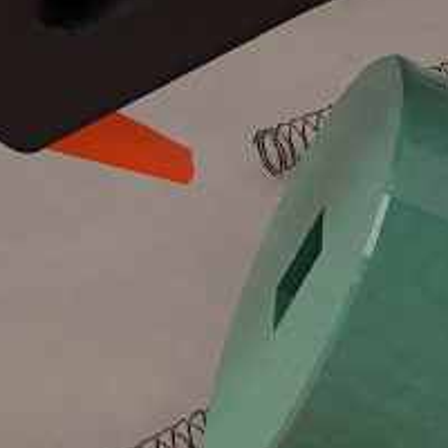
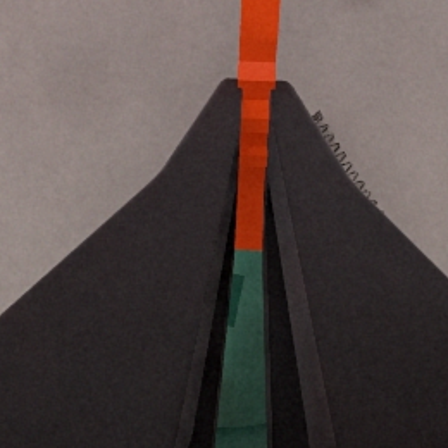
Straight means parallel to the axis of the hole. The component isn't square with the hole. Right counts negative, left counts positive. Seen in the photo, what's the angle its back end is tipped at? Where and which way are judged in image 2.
5°

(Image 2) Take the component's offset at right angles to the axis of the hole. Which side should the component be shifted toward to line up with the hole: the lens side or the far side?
the far side

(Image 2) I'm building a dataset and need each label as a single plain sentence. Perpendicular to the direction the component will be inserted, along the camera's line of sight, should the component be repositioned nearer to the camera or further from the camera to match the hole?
It should be repositioned further from the camera.

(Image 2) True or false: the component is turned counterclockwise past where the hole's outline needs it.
True

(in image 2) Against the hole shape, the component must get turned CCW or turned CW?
CW

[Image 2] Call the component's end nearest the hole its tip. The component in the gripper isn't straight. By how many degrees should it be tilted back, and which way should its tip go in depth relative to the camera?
7°, tip toward the camera

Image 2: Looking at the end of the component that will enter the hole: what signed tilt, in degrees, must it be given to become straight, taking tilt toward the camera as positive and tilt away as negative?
7°

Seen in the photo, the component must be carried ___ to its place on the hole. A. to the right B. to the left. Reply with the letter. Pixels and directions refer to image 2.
B

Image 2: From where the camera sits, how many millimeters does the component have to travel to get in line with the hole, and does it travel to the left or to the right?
4 mm, to the left

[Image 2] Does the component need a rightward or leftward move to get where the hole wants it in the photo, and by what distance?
Leftward, 4 mm
